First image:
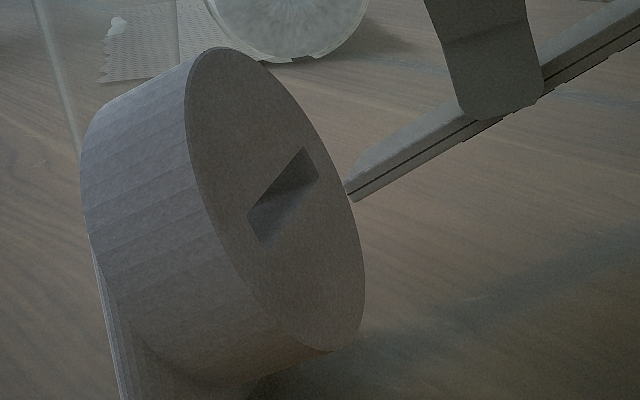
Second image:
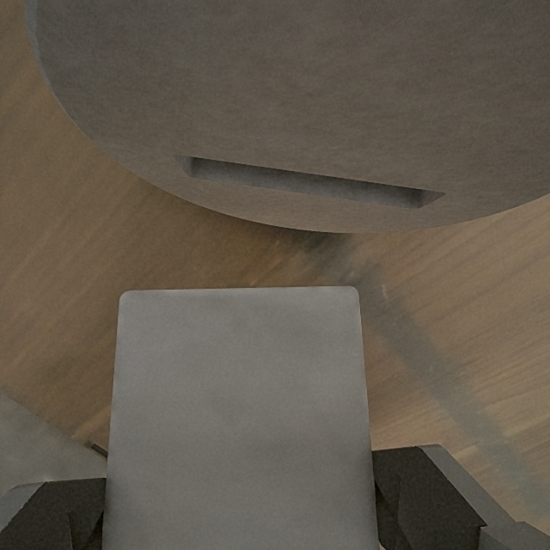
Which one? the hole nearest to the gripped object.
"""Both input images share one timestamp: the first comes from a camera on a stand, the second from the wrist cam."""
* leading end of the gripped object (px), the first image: (356, 176)
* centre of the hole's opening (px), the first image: (286, 194)
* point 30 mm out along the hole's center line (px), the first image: (379, 153)
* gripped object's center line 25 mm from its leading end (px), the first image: (439, 128)
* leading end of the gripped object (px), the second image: (247, 285)
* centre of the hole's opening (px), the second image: (306, 184)
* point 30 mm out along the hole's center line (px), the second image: (288, 315)
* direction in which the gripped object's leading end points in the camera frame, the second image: [-0.01, -0.99, 0.12]
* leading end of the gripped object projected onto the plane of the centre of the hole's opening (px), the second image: (262, 179)
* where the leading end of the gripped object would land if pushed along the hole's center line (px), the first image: (278, 210)
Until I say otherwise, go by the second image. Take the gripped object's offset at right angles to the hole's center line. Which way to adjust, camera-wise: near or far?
Near.
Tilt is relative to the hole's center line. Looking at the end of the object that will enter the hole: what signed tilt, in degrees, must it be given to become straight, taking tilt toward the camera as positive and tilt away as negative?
5°
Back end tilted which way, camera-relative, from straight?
Toward the camera.
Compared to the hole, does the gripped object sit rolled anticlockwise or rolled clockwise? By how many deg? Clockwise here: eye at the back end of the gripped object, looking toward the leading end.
6° clockwise
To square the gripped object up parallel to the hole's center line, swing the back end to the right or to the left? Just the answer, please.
left
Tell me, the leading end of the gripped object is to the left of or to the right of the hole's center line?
left
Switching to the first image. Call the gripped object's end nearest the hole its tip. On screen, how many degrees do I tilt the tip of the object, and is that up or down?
6°, up
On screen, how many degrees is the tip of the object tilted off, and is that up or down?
6°, down
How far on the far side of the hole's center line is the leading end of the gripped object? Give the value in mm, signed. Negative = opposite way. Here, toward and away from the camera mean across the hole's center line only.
-10
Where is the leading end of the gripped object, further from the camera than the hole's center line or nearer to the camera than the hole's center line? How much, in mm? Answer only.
10 mm nearer
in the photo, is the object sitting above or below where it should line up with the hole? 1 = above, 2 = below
2
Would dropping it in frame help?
No
